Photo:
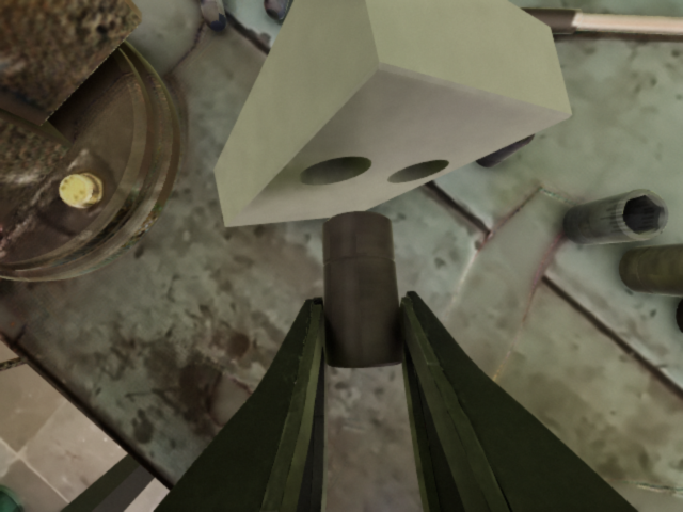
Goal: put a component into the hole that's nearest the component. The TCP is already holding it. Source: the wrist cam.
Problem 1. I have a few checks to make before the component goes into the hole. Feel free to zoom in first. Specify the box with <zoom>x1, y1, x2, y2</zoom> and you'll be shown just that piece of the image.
<zoom>160, 110, 520, 470</zoom>
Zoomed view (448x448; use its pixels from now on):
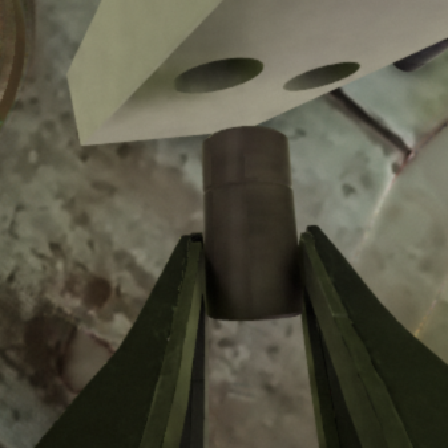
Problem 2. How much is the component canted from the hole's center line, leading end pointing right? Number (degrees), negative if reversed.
8.5
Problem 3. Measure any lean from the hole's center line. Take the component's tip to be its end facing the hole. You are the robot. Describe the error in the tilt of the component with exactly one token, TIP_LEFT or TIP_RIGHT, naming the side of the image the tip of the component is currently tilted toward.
TIP_RIGHT
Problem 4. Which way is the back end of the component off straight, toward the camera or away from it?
Toward the camera, by 12.6°.
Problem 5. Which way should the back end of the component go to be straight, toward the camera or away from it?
Away from the camera, by 12.6°.
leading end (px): (244, 141)
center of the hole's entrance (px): (218, 77)
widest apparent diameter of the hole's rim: 94 px
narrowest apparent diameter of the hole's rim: 30 px
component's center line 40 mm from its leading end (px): (254, 304)
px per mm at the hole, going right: 3.9
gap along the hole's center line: 17.7 mm
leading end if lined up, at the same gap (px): (232, 143)
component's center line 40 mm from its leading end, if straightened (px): (278, 295)
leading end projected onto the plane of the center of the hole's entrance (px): (230, 74)
